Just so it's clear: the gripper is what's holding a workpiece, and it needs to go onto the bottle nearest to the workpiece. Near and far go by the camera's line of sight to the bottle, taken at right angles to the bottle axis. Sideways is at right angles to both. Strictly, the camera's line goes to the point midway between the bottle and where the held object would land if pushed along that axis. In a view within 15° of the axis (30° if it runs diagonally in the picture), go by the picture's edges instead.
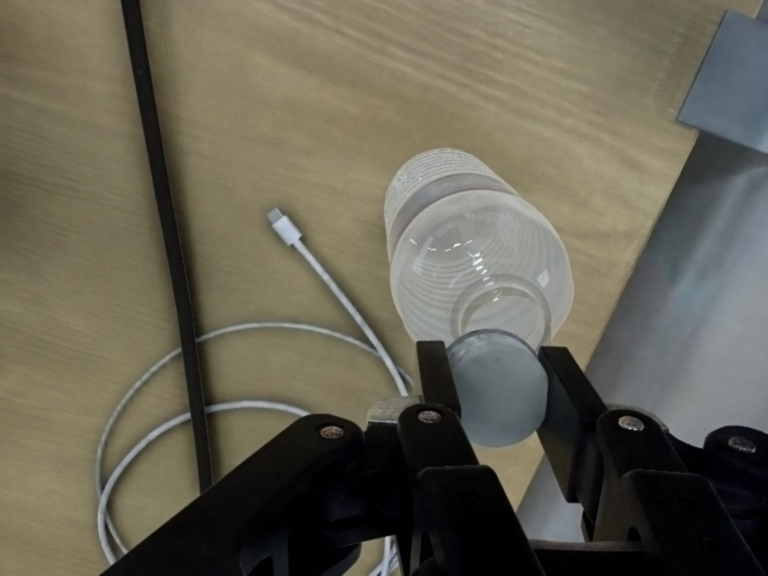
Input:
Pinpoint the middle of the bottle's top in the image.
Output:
(502, 326)
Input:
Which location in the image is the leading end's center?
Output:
(488, 382)
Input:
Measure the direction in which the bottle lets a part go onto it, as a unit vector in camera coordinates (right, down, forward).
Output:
[-0.02, -0.32, 0.95]
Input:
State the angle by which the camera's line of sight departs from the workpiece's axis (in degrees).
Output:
20°
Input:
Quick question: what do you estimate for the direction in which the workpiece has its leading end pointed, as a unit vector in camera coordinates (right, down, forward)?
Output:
[-0.02, -0.15, 0.99]
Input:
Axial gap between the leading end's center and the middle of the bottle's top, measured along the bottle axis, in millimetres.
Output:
28.7 mm
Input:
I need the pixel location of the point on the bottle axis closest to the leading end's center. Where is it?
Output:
(523, 369)
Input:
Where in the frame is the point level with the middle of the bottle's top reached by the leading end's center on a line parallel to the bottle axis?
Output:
(471, 338)
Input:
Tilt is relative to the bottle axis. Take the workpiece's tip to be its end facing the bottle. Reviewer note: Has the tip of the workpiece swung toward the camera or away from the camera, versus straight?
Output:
The tip has swung 9° away from the camera.
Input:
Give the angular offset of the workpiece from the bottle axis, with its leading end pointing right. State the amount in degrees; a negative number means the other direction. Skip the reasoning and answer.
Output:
-4
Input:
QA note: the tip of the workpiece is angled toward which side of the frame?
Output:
Left
